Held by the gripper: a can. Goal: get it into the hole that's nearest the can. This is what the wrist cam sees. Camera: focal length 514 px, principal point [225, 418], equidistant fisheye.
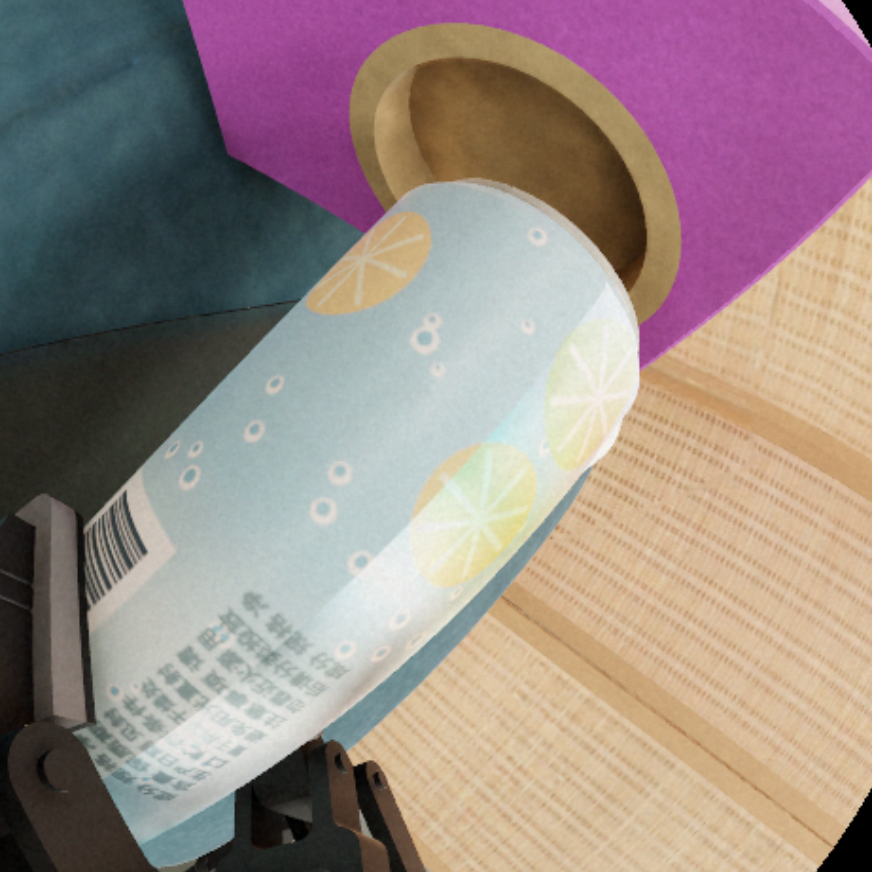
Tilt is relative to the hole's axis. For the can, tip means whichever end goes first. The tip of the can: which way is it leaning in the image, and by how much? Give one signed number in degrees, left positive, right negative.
-4°
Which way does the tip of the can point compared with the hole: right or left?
Right
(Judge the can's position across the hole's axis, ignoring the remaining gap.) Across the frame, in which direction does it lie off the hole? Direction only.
right
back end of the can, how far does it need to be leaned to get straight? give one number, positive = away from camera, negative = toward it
-8°
